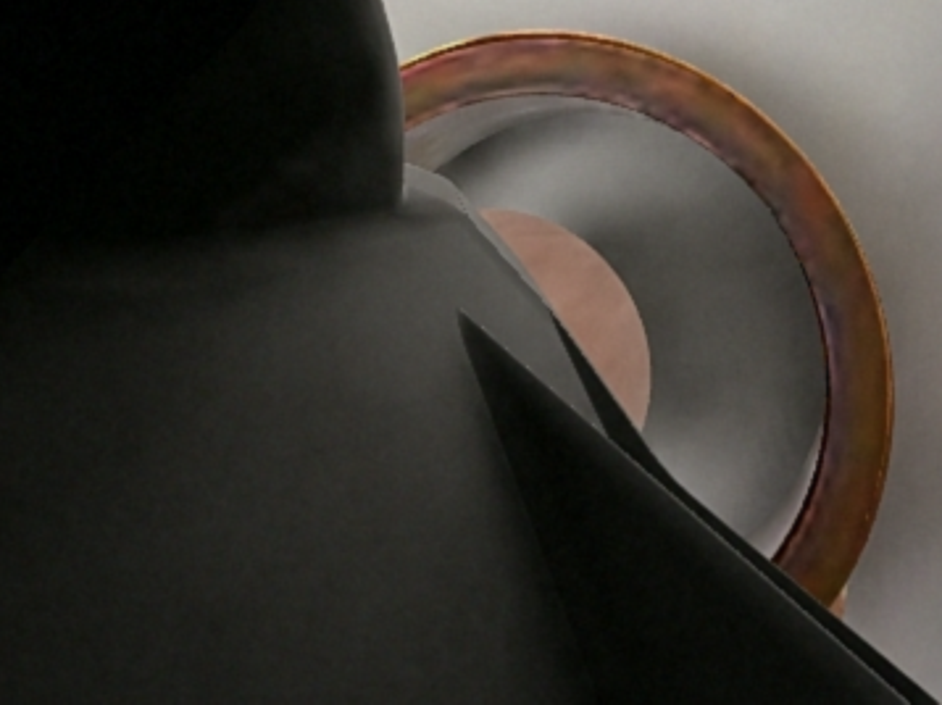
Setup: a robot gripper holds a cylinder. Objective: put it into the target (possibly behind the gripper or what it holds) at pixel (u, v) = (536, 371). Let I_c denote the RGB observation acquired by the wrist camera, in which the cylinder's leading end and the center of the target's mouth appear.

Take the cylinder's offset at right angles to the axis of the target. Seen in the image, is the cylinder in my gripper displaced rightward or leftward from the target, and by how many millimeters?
Leftward, 5 mm

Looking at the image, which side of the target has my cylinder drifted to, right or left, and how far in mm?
Left, 5 mm

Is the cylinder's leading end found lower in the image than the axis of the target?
no

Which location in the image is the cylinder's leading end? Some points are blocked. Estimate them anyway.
(492, 365)

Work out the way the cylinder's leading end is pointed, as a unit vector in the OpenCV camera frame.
[0.29, 0.09, 0.95]

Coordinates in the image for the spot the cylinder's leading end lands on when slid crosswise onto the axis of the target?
(532, 374)

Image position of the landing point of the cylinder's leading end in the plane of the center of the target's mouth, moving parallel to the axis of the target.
(497, 363)
